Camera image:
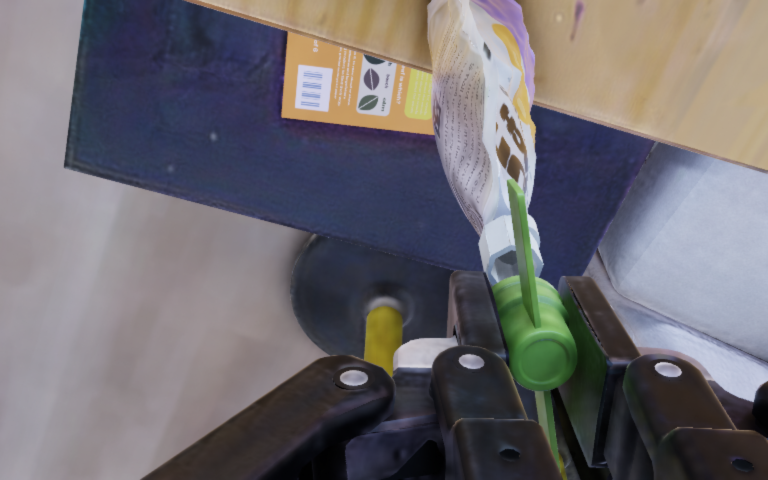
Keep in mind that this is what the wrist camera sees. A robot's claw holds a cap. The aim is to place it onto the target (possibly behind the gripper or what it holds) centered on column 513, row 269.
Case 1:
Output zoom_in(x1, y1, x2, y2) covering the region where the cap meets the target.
zoom_in(390, 220, 620, 450)
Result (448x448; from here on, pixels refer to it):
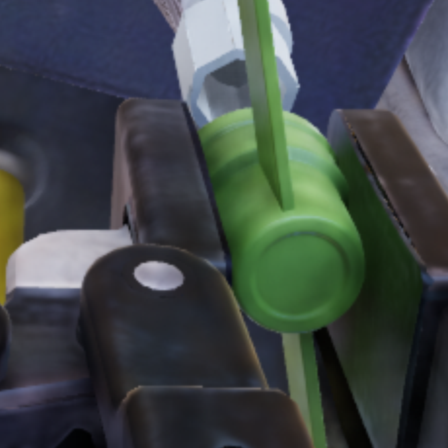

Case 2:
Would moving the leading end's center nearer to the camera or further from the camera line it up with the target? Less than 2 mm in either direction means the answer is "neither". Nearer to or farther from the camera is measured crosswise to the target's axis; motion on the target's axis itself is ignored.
Nearer

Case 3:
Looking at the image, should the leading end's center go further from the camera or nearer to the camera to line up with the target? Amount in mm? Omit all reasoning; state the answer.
Nearer, 4.6 mm

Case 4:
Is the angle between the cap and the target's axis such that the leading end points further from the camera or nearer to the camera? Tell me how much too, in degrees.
Further, 10°

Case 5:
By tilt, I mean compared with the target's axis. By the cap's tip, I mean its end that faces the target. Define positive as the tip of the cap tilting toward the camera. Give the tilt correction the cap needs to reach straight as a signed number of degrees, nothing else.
10

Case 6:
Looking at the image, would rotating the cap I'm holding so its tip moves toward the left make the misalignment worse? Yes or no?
Yes

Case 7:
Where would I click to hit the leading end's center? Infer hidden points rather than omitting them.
x=251, y=184

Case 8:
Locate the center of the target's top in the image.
x=241, y=96

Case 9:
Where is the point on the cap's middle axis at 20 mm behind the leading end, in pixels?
x=302, y=277

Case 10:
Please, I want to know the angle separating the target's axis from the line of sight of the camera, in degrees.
36°

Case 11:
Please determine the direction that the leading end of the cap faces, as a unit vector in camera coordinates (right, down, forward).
[-0.09, -0.35, 0.93]

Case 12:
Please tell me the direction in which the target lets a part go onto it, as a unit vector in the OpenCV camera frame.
[0.00, -0.54, 0.84]

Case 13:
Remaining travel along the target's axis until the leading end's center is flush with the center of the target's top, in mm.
9.5 mm

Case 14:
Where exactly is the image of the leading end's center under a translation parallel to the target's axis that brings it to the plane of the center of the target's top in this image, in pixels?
x=239, y=131

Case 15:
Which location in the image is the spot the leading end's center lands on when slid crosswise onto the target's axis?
x=254, y=148
